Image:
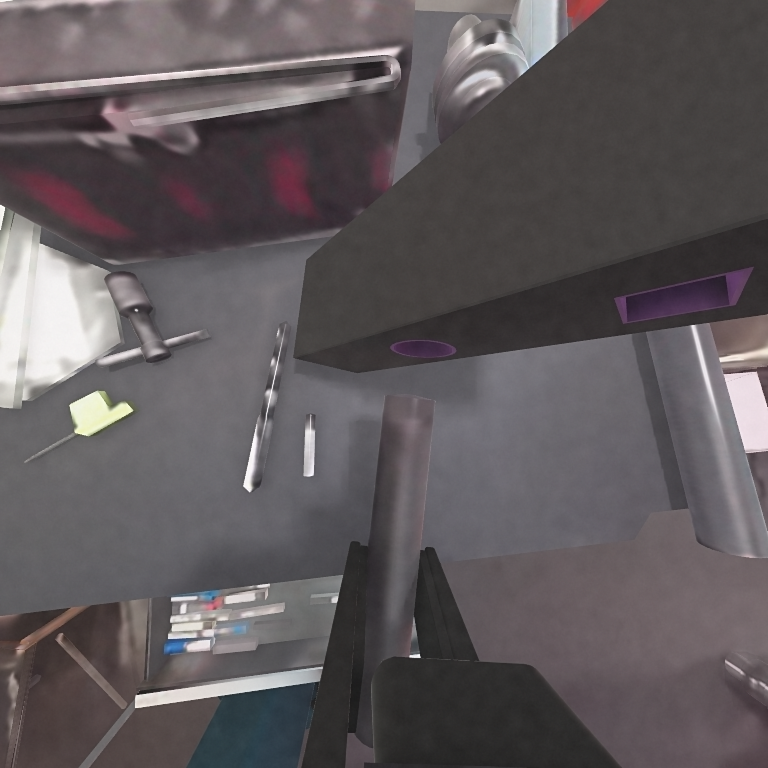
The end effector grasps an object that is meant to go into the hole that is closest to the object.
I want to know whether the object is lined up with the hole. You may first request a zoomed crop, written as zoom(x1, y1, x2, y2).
zoom(250, 270, 550, 570)
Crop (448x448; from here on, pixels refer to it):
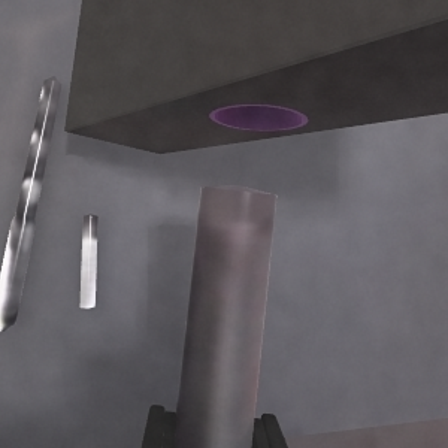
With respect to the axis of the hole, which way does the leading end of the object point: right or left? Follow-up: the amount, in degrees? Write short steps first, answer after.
Leading end at [239, 185]
50 mm back along its center line: [219, 371]
If it were straight, that would be at [226, 380]
The difference has a component of 8.5 px left
At about 3.85 px/mm, that's 8.5 / 3.85 = 2.2 mm
Its back end leans asin(2.2 / 50) = 3° that way, so its leading end points right
=> Right, 3°
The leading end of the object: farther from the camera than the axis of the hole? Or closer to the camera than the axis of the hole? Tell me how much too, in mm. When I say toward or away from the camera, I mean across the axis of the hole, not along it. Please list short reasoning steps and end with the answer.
Leading end at [239, 185], hole at [258, 119]
Gap along the axis ≈ 20.7 mm
Pushed straight in, it lands at [243, 113]
Its miss has a component of 5.5 px closer to the camera
Scale that way ≈ 1.03 px/mm
Offset = 5.5 / 1.03 = 5.3 mm
=> Closer, 5.3 mm
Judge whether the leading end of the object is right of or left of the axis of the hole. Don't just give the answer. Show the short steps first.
Leading end at [239, 185], hole at [258, 119]
Gap along the axis ≈ 20.7 mm
Pushed straight in, it lands at [243, 113]
Its miss has a component of 14.6 px left
Scale that way ≈ 3.5 px/mm
Offset = 14.6 / 3.5 = 4.2 mm
=> Left
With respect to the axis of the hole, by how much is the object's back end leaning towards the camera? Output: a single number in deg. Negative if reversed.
-6
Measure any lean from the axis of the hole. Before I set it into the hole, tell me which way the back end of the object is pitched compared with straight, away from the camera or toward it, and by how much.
Away from the camera by 6°
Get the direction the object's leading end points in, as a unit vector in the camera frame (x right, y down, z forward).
[0.11, -0.99, 0.04]
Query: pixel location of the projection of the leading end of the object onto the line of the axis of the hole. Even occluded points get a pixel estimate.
[254, 189]
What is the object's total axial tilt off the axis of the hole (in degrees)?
6°
